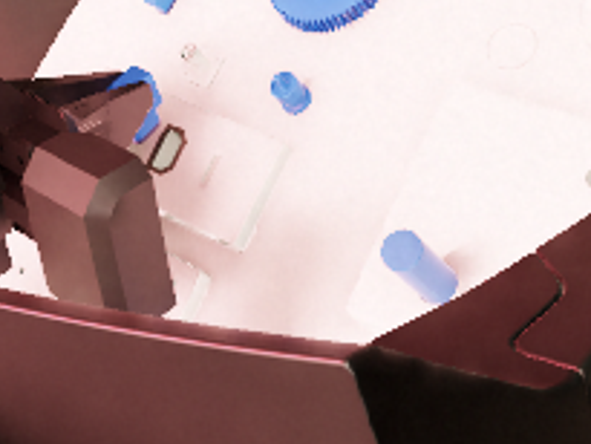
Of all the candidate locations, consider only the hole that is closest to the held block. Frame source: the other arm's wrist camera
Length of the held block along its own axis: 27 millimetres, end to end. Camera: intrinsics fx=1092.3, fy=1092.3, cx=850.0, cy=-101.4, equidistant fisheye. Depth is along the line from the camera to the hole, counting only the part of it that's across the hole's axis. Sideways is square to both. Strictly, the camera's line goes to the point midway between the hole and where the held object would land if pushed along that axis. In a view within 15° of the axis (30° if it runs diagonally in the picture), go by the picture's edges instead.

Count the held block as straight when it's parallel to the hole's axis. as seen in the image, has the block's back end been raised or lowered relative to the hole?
it's been raised.

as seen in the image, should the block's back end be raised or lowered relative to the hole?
it should be lowered.
